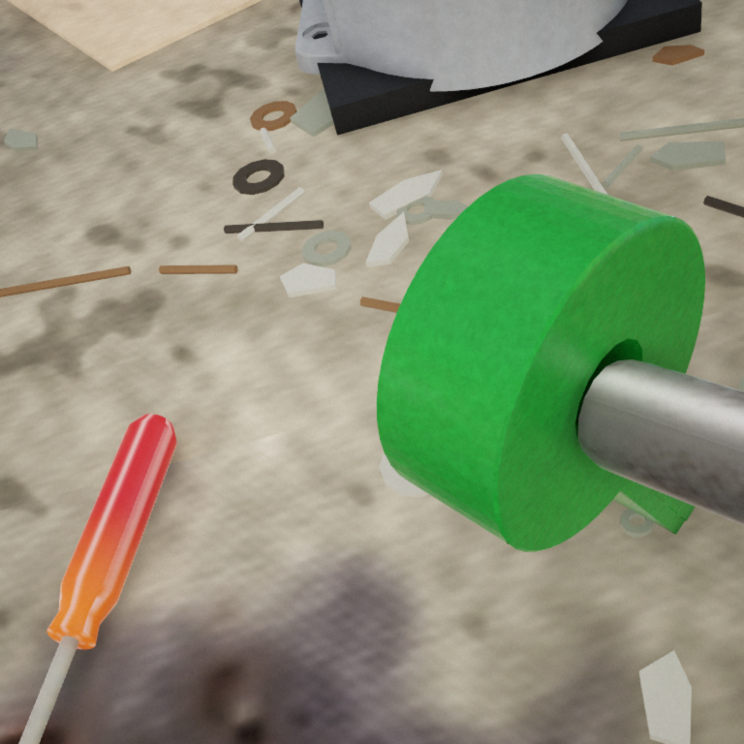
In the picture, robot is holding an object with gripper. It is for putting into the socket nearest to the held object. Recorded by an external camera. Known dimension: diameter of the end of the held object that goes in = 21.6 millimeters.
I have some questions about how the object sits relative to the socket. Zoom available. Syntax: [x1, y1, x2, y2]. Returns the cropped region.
[444, 300, 744, 600]
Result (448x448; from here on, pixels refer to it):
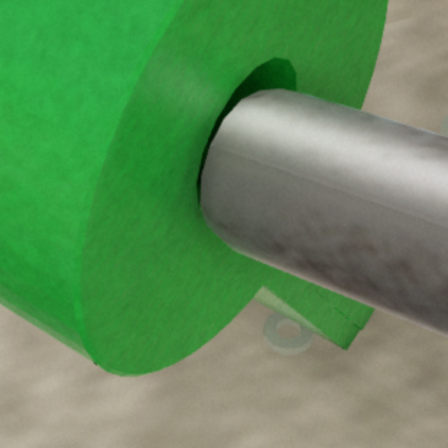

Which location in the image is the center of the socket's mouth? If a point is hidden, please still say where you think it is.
[248, 138]

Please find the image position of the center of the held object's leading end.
[246, 164]

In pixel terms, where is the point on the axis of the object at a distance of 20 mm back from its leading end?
[388, 214]

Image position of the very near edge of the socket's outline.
[215, 122]

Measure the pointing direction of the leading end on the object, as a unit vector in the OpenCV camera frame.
[-0.67, -0.27, 0.69]

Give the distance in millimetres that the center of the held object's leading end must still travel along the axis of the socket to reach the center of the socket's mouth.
3 mm

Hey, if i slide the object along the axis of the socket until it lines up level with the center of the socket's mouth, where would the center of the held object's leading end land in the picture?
[228, 155]

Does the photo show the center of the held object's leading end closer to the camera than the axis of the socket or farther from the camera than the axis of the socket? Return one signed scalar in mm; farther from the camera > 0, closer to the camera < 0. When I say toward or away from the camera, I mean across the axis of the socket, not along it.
-3

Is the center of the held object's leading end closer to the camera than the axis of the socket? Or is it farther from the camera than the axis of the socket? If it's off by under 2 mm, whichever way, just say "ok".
closer

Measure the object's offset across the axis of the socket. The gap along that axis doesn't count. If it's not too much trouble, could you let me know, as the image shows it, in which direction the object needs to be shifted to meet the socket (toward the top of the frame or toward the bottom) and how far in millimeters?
Toward the top of the frame, 3 mm

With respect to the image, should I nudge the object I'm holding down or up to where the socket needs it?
up

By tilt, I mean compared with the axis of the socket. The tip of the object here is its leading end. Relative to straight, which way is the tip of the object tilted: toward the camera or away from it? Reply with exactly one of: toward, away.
away

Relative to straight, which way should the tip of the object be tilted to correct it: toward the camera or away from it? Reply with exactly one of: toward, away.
toward
